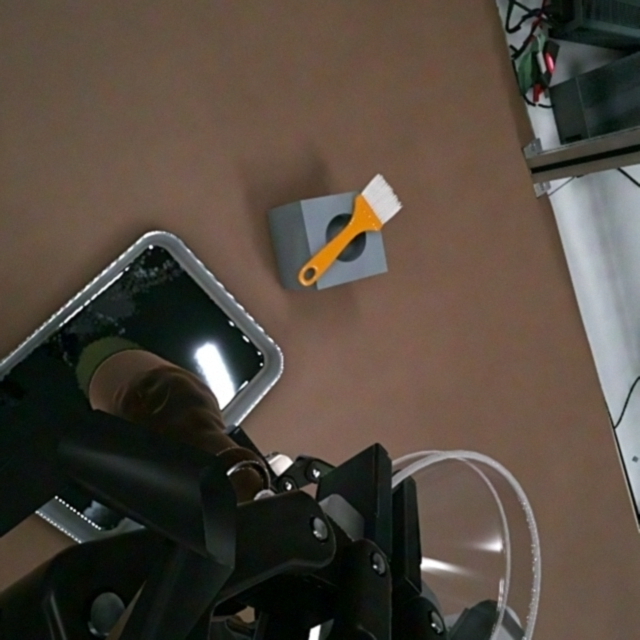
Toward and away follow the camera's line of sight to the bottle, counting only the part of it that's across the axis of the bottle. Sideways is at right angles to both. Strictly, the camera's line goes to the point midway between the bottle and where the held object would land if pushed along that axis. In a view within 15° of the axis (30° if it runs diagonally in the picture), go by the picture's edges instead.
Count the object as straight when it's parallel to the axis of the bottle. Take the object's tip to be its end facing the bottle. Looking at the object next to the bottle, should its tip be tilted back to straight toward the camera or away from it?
Its tip should be tilted back away from the camera.

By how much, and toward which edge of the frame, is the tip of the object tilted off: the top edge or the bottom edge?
5° toward the bottom edge

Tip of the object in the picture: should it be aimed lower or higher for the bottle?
higher

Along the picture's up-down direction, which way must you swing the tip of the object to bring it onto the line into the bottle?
Upward
